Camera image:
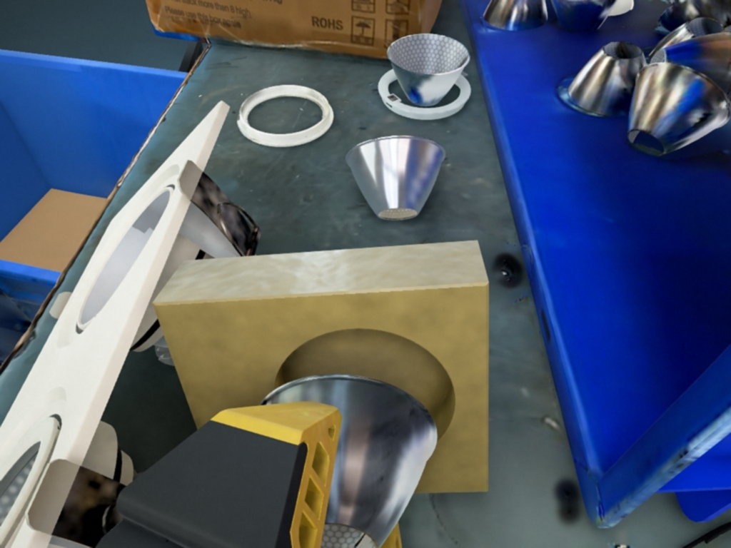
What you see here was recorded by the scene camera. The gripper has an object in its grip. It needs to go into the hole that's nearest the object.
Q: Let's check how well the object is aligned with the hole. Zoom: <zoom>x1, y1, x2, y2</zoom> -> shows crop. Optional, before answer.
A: <zoom>90, 158, 480, 548</zoom>
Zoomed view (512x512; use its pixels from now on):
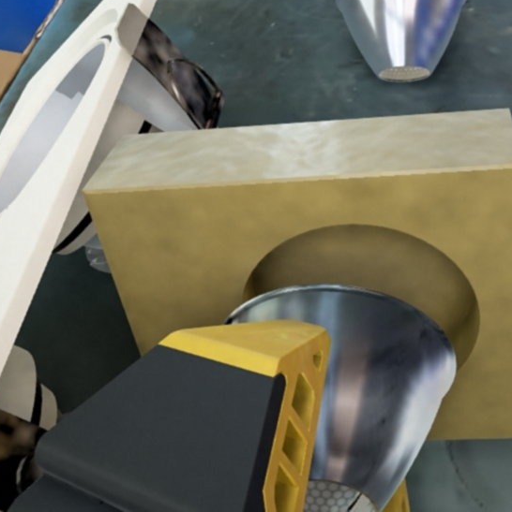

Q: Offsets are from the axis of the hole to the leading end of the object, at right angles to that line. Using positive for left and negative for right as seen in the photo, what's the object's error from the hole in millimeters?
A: +6.3 mm

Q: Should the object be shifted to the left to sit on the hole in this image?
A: No

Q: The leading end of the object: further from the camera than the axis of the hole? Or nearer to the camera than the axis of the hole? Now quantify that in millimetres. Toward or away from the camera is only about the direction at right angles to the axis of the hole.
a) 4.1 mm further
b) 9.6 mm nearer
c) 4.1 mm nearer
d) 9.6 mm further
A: d

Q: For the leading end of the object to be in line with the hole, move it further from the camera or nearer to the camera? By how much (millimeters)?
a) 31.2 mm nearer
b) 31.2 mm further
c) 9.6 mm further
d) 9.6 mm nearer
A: d

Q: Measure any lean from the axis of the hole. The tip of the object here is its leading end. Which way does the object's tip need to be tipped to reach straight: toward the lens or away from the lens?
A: Away from the lens, by 9°.

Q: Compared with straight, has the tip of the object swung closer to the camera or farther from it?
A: closer
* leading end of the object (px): [335, 362]
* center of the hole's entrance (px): [359, 321]
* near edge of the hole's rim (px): [370, 224]
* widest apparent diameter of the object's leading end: 241 px
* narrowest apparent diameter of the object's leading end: 142 px
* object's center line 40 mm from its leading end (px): [322, 488]
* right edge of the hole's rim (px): [478, 334]
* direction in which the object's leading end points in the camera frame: [0.06, -0.62, 0.78]
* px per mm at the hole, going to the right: 3.1
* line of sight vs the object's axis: 55°
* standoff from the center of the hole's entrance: 9.3 mm
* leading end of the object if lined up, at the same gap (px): [357, 342]
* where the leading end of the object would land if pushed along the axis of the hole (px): [337, 341]
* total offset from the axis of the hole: 11.5 mm
